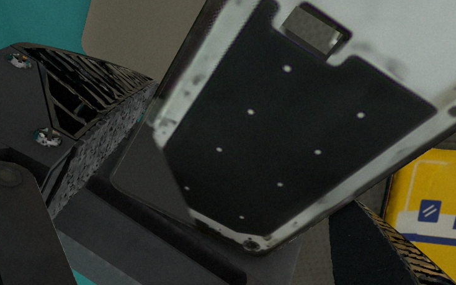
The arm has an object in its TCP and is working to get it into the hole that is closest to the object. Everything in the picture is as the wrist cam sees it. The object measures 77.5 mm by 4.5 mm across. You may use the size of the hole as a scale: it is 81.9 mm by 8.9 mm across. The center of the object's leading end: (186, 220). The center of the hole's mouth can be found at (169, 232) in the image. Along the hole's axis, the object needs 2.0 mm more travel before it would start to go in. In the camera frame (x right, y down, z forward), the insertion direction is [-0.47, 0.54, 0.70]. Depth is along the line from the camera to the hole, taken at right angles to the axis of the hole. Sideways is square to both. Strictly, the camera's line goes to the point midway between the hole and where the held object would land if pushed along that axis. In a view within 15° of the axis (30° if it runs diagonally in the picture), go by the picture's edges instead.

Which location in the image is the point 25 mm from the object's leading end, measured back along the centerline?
(212, 194)
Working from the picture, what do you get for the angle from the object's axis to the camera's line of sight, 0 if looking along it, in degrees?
34
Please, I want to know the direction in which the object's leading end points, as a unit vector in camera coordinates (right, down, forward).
[-0.48, 0.56, 0.68]
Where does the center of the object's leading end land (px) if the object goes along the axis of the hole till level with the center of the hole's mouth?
(184, 222)
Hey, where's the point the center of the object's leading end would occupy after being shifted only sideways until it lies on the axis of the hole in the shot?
(170, 230)
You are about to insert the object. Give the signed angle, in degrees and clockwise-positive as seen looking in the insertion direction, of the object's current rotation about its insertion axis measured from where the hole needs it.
-9°
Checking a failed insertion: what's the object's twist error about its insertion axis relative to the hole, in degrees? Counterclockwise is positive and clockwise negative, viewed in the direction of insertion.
9°
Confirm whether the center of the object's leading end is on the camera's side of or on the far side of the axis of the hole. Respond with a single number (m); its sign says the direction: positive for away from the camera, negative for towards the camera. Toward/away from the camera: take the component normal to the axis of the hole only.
0.0090
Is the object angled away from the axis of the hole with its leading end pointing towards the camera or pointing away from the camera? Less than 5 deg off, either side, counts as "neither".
neither
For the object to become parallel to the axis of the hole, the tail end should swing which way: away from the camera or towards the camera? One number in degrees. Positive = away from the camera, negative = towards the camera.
-1
